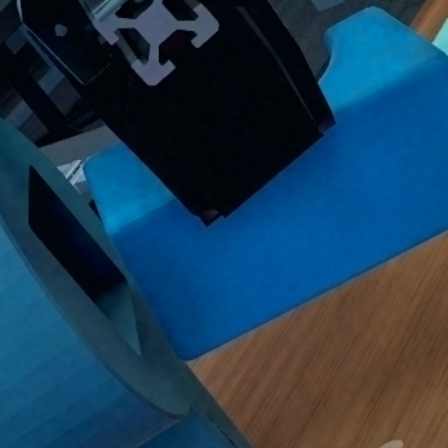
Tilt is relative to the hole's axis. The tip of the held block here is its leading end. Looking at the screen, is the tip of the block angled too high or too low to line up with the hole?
Too high
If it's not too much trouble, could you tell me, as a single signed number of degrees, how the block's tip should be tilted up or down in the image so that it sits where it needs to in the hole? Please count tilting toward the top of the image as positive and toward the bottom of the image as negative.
-8°
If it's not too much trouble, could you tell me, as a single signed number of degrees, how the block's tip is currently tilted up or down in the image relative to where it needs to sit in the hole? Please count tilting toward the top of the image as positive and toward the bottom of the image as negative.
+8°
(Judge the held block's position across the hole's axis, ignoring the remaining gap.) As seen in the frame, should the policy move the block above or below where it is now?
Above
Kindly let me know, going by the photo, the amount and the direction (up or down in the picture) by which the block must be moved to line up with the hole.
Up, 5.3 mm
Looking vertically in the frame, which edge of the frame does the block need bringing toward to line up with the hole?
The top edge
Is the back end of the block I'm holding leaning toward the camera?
No.
